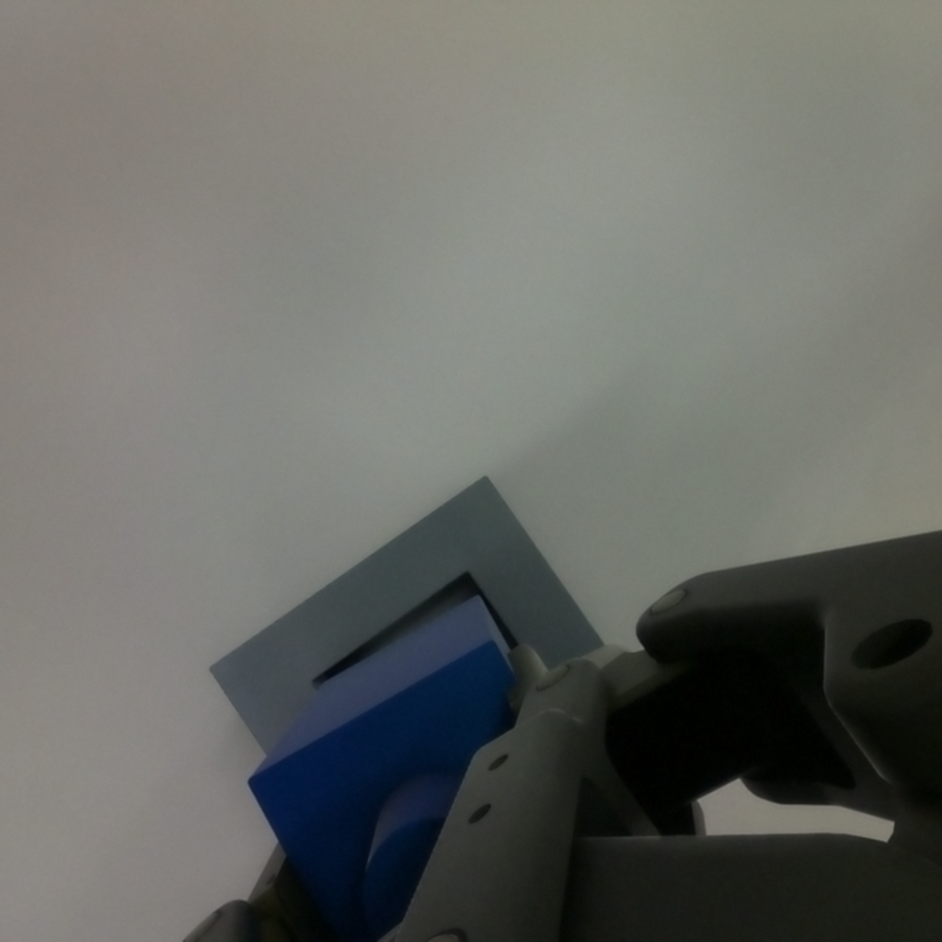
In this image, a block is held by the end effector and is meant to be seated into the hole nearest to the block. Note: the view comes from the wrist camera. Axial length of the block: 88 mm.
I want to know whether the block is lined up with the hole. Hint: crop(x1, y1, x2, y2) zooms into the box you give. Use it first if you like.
crop(110, 382, 670, 942)
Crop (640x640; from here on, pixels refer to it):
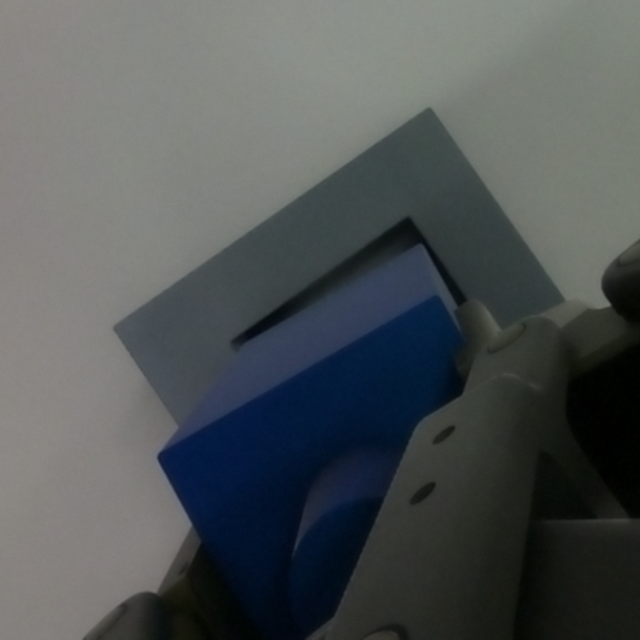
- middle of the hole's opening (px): (381, 369)
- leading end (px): (382, 383)
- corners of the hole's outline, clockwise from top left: (227, 342), (408, 214), (534, 395), (354, 527)
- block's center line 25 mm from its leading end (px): (380, 418)
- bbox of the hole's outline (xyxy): [227, 214, 534, 527]
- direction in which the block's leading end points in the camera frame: [-0.02, 0.06, 1.00]
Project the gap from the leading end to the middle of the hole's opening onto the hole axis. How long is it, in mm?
Hard to tell from nearly end-on: probably 0 to 19 mm. A side view would help.
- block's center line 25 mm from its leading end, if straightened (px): (382, 416)
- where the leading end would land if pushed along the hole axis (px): (382, 368)
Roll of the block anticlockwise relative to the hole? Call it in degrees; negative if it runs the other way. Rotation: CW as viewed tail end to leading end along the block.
-6
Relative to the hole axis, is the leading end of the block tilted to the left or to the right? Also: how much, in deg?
1° right
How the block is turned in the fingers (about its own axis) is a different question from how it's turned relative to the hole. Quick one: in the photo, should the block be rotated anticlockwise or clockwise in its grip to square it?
It should be rotated anticlockwise in its grip.
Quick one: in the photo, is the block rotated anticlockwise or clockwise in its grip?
It's rotated clockwise in its grip.
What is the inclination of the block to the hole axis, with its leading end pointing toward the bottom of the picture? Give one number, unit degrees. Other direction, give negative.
-1
